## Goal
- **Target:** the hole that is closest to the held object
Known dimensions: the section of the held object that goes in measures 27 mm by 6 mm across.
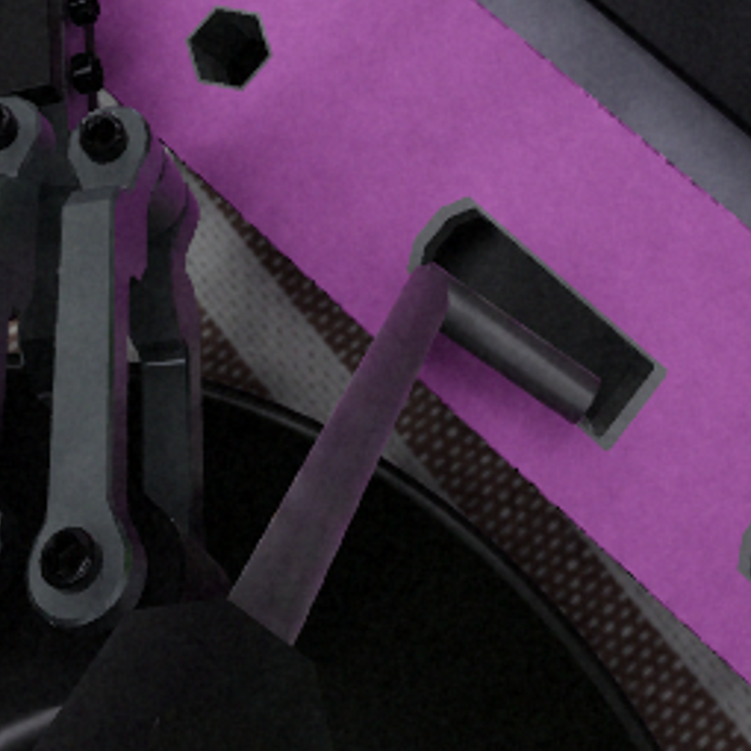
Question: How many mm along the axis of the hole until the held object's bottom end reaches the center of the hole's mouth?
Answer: Can't tell exactly when looking along the axis: probably 0 to 17 mm. A look from the side would settle it.
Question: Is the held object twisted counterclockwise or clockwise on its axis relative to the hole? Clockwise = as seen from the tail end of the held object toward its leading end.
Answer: counterclockwise
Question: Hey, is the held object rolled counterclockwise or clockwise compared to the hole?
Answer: counterclockwise
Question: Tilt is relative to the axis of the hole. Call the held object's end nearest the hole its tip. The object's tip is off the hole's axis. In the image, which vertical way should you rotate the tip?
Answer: Down
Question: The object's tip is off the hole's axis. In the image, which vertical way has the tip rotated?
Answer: Up
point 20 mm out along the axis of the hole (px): [531, 319]
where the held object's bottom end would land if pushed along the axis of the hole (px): [501, 330]
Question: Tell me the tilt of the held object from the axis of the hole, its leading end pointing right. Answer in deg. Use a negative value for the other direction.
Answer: 7
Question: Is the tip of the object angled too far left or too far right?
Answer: Too far right
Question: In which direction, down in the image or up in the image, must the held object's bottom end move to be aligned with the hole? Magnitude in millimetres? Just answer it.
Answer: up, 1.8 mm
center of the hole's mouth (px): [530, 315]
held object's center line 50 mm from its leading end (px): [432, 526]
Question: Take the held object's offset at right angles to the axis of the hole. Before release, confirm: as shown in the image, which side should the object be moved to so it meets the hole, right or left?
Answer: Right
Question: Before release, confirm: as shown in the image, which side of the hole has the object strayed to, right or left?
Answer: Left
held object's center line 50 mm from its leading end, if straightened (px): [493, 345]
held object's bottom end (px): [501, 331]
